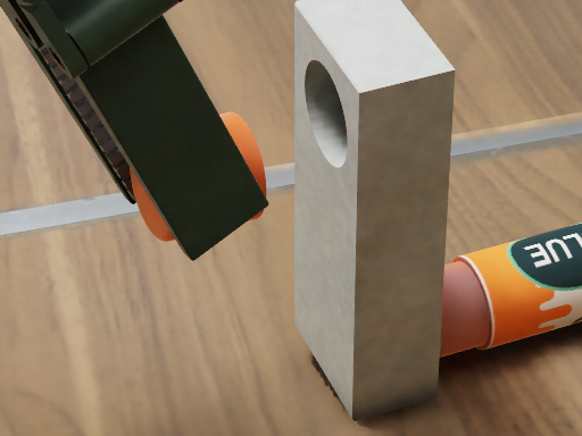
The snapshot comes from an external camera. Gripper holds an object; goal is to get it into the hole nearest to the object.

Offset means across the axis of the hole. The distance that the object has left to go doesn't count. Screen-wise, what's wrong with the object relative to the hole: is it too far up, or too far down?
It's too far down on the screen.
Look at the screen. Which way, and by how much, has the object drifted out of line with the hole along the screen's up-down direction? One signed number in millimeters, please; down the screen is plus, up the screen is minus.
+7.7 mm
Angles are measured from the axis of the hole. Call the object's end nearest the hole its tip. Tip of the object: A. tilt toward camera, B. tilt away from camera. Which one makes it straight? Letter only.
A
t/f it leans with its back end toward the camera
true
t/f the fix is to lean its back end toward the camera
false
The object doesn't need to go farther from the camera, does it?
Yes, it does.
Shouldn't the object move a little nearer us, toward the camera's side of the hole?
No
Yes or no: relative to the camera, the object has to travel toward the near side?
No
